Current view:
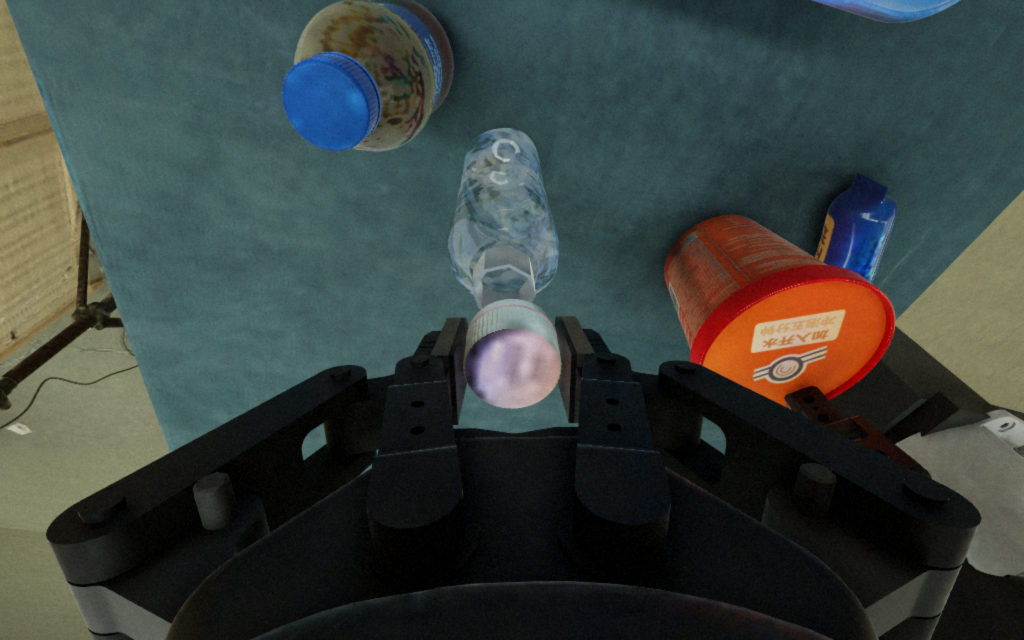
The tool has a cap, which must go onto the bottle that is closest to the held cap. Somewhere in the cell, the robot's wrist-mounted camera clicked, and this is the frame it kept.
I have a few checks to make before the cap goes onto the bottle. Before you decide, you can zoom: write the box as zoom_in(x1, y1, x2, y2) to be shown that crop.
zoom_in(420, 200, 630, 410)
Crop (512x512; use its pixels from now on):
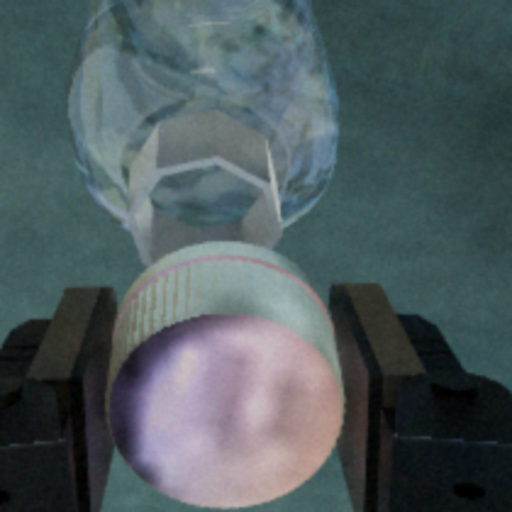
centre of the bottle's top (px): [205, 225]
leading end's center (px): [223, 340]
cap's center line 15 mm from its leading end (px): [224, 396]
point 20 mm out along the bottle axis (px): [205, 295]
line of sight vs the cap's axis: 30°
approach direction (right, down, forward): [-0.02, -0.60, 0.80]
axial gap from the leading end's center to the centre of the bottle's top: 30.8 mm
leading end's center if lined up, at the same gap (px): [206, 340]
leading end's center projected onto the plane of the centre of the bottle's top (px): [220, 225]

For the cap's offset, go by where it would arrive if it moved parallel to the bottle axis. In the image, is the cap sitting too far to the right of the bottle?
Yes

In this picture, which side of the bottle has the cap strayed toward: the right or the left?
It has strayed toward the right.

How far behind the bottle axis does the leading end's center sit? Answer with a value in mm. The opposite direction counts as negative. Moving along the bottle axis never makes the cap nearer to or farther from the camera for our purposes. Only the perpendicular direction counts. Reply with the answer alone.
0.1

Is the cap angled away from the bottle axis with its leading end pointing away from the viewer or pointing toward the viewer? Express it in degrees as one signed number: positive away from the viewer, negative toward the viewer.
10

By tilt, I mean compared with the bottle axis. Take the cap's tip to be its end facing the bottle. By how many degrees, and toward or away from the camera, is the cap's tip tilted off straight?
10 degrees, away from the camera.

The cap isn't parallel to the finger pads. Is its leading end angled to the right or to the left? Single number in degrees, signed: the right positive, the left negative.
0
